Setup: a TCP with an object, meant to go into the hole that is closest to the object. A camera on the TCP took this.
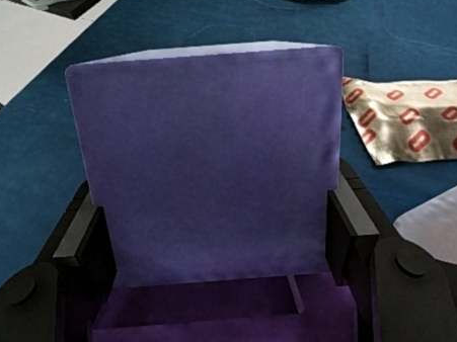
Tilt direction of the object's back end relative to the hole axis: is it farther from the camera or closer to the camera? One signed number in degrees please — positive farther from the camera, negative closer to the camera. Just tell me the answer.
-6
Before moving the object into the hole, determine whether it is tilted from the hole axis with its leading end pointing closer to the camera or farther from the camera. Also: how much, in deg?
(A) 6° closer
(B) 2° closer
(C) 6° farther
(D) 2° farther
C
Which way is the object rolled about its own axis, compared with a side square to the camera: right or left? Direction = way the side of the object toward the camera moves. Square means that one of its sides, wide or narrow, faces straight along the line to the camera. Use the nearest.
Left
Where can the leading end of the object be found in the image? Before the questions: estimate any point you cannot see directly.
(220, 206)
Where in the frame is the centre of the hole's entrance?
(197, 236)
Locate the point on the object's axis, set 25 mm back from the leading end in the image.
(216, 156)
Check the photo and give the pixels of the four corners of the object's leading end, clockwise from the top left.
(160, 169), (278, 161), (334, 276), (109, 291)
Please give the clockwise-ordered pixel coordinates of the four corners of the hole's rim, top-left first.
(143, 198), (263, 188), (306, 312), (68, 332)
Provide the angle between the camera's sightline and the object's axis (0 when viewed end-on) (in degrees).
52
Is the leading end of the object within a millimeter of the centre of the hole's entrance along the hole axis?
No
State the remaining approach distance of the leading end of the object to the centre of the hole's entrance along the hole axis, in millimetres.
13 mm
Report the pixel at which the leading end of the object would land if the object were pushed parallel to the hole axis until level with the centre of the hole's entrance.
(222, 232)
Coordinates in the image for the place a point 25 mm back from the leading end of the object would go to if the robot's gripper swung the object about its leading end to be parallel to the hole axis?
(214, 153)
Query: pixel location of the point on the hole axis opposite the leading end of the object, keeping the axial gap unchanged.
(194, 210)
